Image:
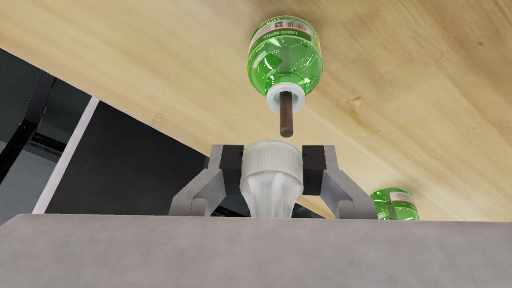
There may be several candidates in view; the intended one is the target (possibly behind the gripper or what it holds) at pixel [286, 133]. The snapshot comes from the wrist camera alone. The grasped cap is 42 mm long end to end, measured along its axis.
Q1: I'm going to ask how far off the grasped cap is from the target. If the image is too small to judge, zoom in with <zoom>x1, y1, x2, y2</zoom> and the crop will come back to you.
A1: <zoom>210, 110, 330, 230</zoom>
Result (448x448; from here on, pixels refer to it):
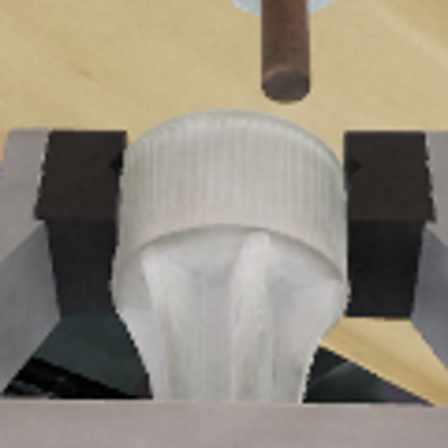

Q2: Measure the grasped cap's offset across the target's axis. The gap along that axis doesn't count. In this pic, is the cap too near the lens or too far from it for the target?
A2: Too near

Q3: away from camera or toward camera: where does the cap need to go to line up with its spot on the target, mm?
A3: away from camera, 1.9 mm

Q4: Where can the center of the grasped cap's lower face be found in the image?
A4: (230, 183)

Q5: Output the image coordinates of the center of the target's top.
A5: (286, 88)

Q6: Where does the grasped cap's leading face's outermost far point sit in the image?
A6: (232, 252)

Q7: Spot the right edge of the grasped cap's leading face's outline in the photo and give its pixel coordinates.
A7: (346, 183)

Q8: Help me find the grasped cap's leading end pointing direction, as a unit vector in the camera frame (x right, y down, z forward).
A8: [0.04, -0.75, 0.67]

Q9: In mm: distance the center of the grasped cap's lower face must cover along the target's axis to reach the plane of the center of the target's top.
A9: 18.0 mm

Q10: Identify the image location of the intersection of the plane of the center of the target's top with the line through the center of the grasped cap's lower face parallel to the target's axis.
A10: (231, 79)

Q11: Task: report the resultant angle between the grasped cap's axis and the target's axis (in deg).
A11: 1°

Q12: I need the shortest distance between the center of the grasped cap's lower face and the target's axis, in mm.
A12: 7.6 mm
